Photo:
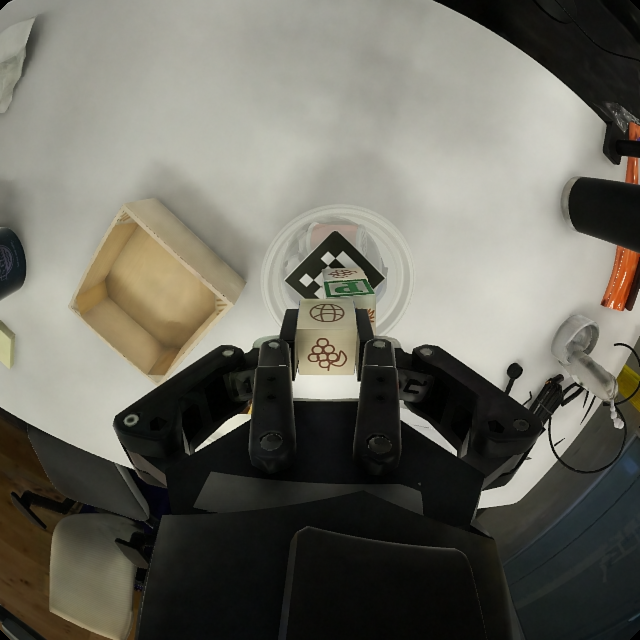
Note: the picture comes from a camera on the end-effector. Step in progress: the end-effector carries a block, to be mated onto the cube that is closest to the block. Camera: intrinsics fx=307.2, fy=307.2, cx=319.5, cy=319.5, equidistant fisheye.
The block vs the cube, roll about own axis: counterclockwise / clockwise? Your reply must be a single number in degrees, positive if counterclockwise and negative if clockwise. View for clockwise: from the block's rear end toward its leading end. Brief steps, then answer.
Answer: Across its leading end, its midline runs from (300, 320) to (352, 321)
Matched to the cube, that would run from (300, 322) to (352, 319)
So it's rolled about 4° clockwise
Final answer: -4
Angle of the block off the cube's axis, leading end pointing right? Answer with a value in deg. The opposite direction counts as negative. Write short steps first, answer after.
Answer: Leading end at (326, 321)
20 mm back along its center line: (326, 342)
If it were straight, that would be at (329, 337)
The difference has a component of 3.6 px left
At about 1.95 px/mm, that's 3.6 / 1.95 = 1.8 mm
Its rear end leans asin(1.8 / 20) = 5° that way, so its leading end points right
Final answer: 5
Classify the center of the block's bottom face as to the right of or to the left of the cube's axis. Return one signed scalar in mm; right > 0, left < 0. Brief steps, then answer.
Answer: Leading end at (326, 321), cube at (351, 318)
Gap along the axis ≈ 5.6 mm
Pushed straight on, it lands at (325, 316)
Its miss has a component of 24.7 px left
Scale that way ≈ 1.7 px/mm
Offset = 24.7 / 1.7 = 14.5 mm
Final answer: -14.5
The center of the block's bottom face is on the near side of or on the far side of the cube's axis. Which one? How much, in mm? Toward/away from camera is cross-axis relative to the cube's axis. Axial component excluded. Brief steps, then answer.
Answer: Leading end at (326, 321), cube at (351, 318)
Gap along the axis ≈ 5.6 mm
Pushed straight on, it lands at (325, 316)
Its miss has a component of 8.1 px to the near side
Scale that way ≈ 1.53 px/mm
Offset = 8.1 / 1.53 = 5.3 mm
Final answer: near side, 5.3 mm
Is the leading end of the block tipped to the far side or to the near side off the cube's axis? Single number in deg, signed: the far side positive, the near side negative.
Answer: -7
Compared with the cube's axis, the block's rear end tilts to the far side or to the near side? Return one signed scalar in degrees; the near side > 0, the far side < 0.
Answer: -7
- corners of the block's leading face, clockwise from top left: (299, 298), (353, 298), (350, 341), (301, 341)
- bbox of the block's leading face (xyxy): [299, 298, 353, 341]
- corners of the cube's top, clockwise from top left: (325, 297), (376, 293), (376, 338), (328, 342)
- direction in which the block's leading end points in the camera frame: [0.01, -0.55, 0.84]
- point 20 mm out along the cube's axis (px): (357, 334)
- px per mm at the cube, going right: 1.7
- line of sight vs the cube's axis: 26°
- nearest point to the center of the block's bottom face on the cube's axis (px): (353, 322)
